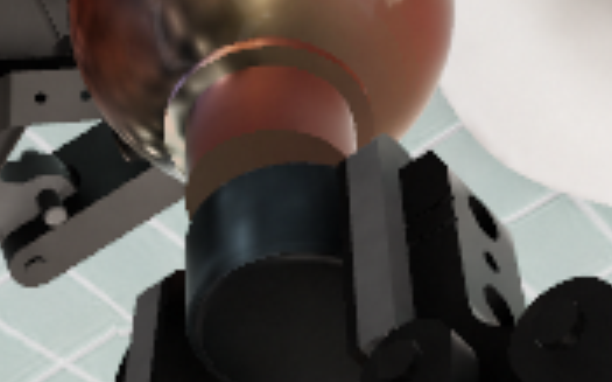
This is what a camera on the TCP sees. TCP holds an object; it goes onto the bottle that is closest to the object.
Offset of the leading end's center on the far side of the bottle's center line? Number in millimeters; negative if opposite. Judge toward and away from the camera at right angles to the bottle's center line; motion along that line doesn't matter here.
+2.9
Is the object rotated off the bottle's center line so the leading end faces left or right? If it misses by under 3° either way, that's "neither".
neither
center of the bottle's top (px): (273, 199)
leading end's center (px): (295, 244)
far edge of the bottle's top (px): (277, 262)
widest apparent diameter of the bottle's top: 178 px
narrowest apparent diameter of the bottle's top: 131 px
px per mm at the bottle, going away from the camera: 5.3
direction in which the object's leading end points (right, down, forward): [-0.07, -0.74, 0.67]
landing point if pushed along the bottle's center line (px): (292, 213)
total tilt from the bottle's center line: 0°
